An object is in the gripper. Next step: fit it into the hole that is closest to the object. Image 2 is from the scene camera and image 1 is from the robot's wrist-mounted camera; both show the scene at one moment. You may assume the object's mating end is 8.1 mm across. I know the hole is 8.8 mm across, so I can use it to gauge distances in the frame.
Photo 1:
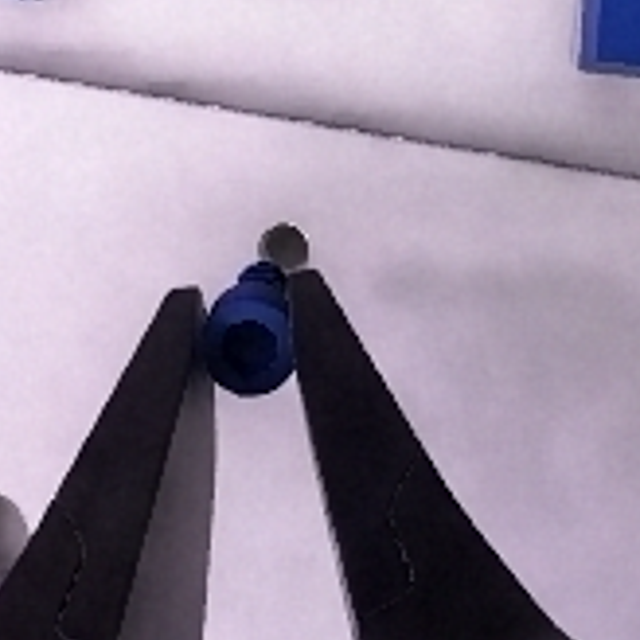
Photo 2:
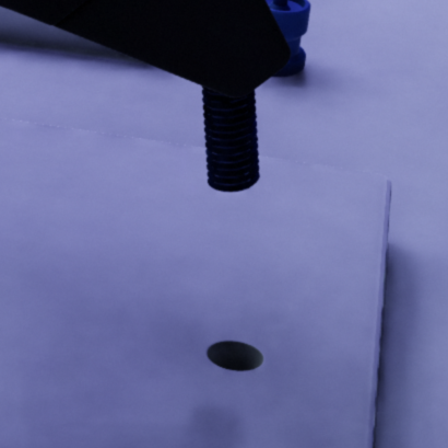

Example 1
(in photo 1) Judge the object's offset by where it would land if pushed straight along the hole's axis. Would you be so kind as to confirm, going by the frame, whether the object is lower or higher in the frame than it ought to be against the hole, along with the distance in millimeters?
Lower, 4.0 mm
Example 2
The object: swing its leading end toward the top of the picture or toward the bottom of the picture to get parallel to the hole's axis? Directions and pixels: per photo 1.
down
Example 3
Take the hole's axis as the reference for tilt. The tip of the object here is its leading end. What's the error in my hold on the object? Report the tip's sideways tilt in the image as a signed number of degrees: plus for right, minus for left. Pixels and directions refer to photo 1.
-2°
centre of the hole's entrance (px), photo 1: [283, 249]
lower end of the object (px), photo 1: [263, 287]
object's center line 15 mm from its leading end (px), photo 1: [256, 316]
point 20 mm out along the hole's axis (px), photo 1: [274, 255]
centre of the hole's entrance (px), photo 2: [235, 355]
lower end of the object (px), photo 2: [233, 180]
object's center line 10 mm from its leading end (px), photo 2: [230, 123]
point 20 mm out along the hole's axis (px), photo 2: [250, 246]
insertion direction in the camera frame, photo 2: [-0.09, 0.87, 0.48]
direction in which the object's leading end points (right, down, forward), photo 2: [0.08, 0.85, 0.51]
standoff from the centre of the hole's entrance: 31.0 mm
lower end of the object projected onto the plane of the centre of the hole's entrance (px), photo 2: [210, 350]
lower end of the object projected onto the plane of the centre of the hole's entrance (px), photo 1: [278, 271]
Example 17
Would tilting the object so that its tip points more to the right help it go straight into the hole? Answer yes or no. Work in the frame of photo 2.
no
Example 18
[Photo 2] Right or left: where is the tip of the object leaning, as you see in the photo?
right
